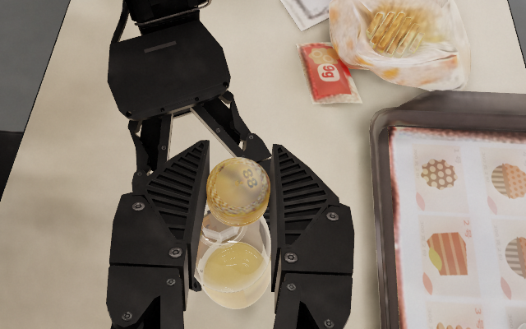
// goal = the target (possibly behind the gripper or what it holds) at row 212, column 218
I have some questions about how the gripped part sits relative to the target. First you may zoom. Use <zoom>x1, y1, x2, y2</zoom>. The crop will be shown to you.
<zoom>170, 130, 330, 290</zoom>
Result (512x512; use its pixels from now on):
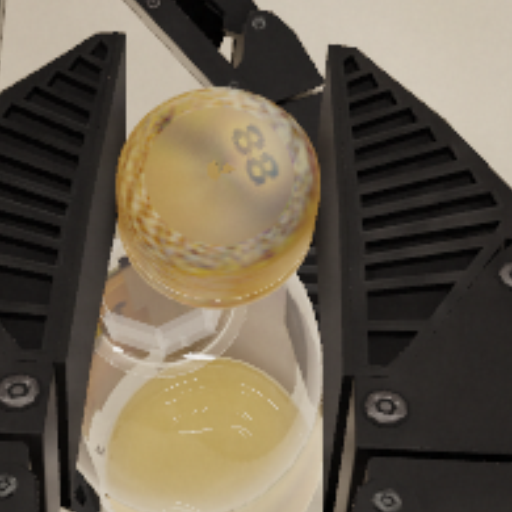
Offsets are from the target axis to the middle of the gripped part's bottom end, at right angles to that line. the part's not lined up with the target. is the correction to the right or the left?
to the left
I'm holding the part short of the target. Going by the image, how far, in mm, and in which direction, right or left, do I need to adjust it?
12 mm, left
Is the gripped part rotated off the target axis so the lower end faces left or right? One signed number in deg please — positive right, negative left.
-5
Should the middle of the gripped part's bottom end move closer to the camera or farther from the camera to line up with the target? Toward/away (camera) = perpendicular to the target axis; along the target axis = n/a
farther
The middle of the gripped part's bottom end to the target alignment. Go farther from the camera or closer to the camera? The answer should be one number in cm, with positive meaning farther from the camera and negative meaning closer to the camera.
0.3
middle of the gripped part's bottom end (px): (216, 215)
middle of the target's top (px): (155, 264)
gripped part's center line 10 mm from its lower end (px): (218, 191)
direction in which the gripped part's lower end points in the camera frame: [-0.08, 0.43, 0.90]
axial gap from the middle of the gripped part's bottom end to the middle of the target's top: 2.4 cm
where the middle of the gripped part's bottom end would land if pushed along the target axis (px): (224, 266)
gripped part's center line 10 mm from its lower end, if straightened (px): (212, 191)
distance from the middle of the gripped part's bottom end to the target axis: 1.2 cm
